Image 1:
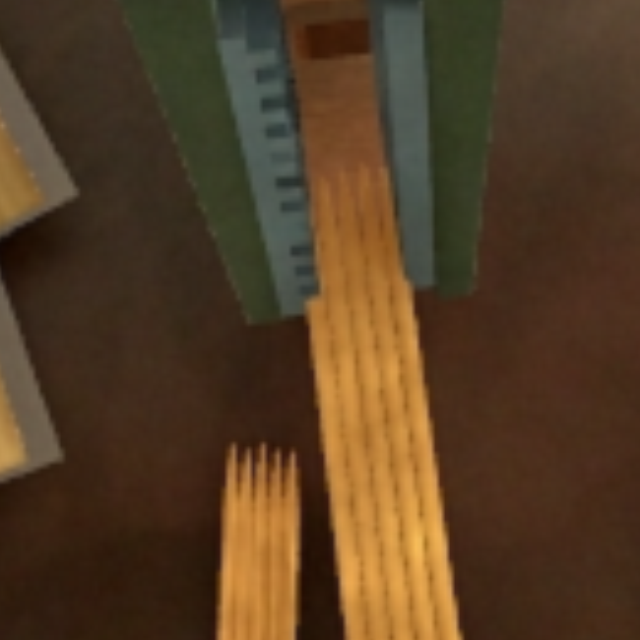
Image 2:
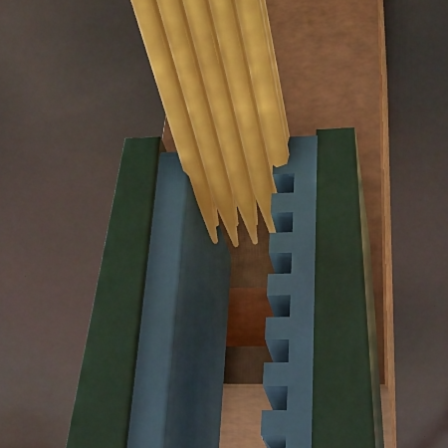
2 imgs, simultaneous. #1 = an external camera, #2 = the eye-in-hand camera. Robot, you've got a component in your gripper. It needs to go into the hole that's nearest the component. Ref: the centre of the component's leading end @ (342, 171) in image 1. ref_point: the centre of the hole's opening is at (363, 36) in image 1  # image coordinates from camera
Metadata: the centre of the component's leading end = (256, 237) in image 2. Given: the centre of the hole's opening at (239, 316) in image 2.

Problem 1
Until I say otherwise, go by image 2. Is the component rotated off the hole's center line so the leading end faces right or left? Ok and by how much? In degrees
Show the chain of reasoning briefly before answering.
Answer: Leading end at (256, 237)
30 mm back along its center line: (204, 20)
If it were straight, that would be at (208, 19)
The difference has a component of 3.5 px left
At about 12.43 px/mm, that's 3.5 / 12.43 = 0.3 mm
Its back end leans asin(0.3 / 30) = 1° that way, so its leading end points right
Final answer: right, 1°
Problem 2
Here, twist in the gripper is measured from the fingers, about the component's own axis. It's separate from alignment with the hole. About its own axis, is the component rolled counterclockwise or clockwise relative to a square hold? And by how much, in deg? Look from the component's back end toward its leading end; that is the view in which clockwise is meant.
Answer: counterclockwise, 1°
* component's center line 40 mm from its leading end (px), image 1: (394, 574)
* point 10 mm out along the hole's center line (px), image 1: (374, 126)
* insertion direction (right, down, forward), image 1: [-0.12, -0.94, 0.33]
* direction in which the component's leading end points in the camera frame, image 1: [-0.13, -0.94, 0.33]
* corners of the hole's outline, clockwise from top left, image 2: (183, 288), (301, 286), (298, 346), (176, 346)
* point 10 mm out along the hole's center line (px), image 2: (225, 266)
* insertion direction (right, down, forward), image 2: [0.18, 0.63, 0.76]
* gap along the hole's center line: 13.9 mm
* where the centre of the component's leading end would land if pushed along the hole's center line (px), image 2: (272, 308)
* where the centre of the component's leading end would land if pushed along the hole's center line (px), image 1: (327, 45)
